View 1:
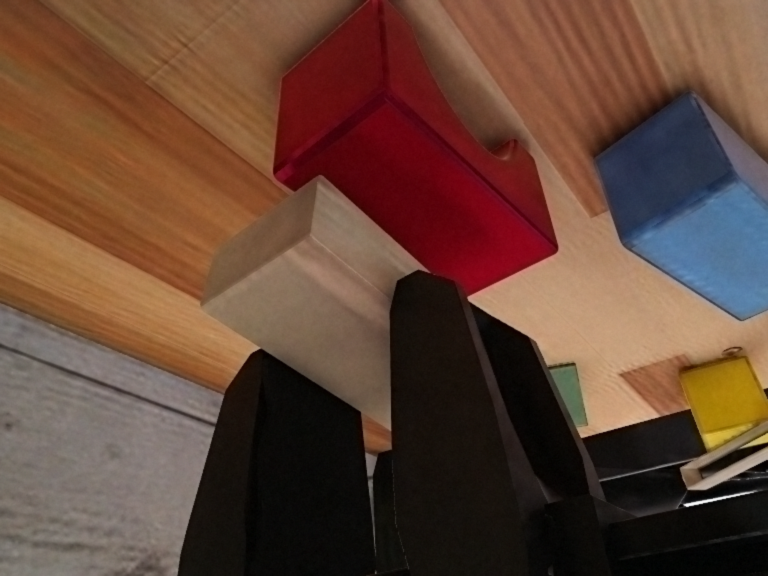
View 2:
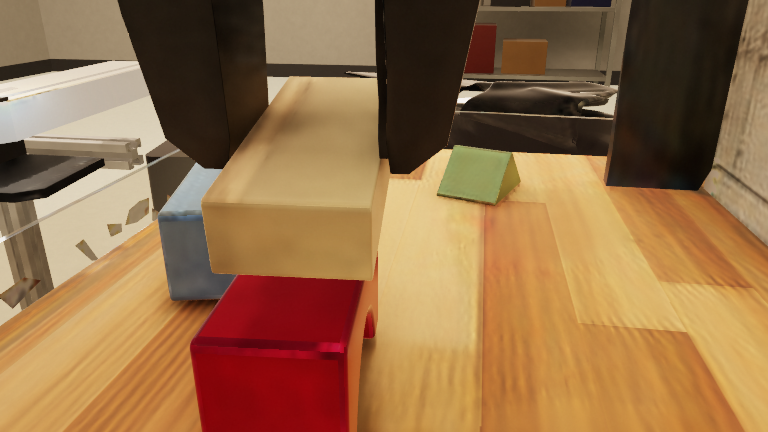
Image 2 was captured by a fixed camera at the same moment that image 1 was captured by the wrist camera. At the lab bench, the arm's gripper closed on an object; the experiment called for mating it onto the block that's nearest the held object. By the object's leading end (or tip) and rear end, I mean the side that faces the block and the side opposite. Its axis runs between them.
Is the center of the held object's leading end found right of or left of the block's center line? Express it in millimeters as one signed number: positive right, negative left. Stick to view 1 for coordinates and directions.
-9.7
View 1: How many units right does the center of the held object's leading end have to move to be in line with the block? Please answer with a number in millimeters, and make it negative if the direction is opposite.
9.7
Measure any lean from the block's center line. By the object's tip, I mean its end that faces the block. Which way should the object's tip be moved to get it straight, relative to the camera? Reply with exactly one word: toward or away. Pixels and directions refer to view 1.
toward
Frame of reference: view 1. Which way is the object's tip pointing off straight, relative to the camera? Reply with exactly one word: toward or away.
away
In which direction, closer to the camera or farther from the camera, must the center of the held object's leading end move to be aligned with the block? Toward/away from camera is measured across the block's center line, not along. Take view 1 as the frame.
Farther
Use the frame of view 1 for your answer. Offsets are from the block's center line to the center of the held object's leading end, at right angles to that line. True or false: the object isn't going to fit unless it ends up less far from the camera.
False
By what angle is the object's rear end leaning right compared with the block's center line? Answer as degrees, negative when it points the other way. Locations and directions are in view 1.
-6
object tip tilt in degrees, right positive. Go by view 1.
6
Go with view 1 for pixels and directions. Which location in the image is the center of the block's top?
[429, 220]
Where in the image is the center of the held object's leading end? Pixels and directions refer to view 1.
[387, 310]
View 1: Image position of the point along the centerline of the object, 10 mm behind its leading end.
[383, 354]
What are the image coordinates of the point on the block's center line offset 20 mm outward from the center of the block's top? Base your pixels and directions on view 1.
[439, 301]
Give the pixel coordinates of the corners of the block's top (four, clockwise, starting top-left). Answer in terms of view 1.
[268, 179], [386, 88], [563, 254], [457, 305]
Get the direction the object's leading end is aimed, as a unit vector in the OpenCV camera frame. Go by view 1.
[0.07, -0.74, 0.67]
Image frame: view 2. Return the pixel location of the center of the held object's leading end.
[324, 187]
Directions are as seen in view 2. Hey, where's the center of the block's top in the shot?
[301, 269]
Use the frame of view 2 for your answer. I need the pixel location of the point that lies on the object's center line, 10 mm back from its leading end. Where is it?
[321, 141]
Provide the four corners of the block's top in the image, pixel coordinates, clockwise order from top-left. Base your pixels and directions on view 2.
[273, 217], [379, 220], [347, 350], [184, 342]
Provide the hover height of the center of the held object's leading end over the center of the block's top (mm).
21.7 mm
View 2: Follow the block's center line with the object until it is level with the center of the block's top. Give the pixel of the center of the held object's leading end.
[328, 284]
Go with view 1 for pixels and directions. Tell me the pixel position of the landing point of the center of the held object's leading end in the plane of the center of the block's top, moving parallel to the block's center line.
[382, 221]
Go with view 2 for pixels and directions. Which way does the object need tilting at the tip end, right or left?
Left
